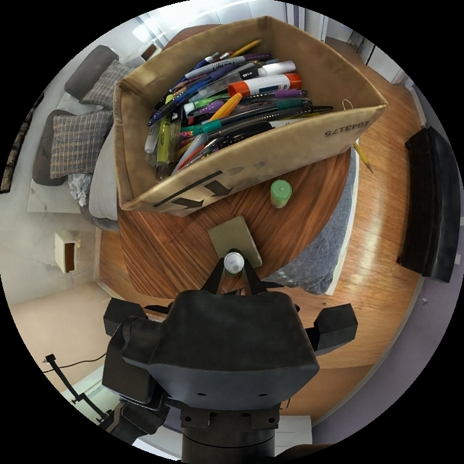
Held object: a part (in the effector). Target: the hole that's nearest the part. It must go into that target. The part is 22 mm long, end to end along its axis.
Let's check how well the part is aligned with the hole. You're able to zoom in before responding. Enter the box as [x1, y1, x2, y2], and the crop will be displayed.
[180, 210, 280, 310]
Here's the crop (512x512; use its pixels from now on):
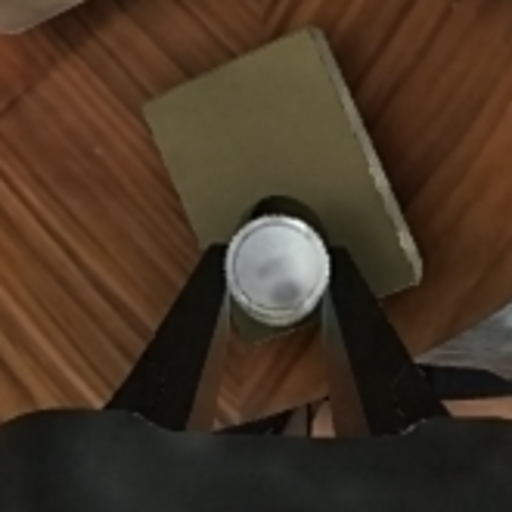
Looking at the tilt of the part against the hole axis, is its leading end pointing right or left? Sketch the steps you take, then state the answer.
Leading end at [277, 280]
20 mm back along its center line: [278, 269]
If it were straight, that would be at [255, 306]
The difference has a component of 21.3 px right
At about 5.29 px/mm, that's 21.3 / 5.29 = 4.0 mm
Its tail end leans asin(4.0 / 20) = 12° that way, so its leading end points left
Final answer: Left
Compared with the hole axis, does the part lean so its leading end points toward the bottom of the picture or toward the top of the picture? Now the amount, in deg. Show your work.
Leading end at [277, 280]
20 mm back along its center line: [278, 269]
If it were straight, that would be at [255, 306]
The difference has a component of 36.0 px toward the top of the picture
At about 5.2 px/mm, that's 36.0 / 5.2 = 6.9 mm
Its tail end leans asin(6.9 / 20) = 20° that way, so its leading end points toward the bottom of the picture
Final answer: Down, 20°
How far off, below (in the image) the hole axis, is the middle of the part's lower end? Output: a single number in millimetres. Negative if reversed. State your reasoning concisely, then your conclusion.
Leading end at [277, 280], hole at [280, 244]
Gap along the axis ≈ 5.6 mm
Pushed straight in, it lands at [282, 274]
Its miss has a component of 29.9 px toward the bottom of the picture
Scale that way ≈ 4.54 px/mm
Offset = 29.9 / 4.54 = 6.6 mm
Final answer: 6.6
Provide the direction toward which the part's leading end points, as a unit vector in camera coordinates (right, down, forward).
[0.00, 0.30, 0.95]
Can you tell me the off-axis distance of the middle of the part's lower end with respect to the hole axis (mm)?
6.6 mm
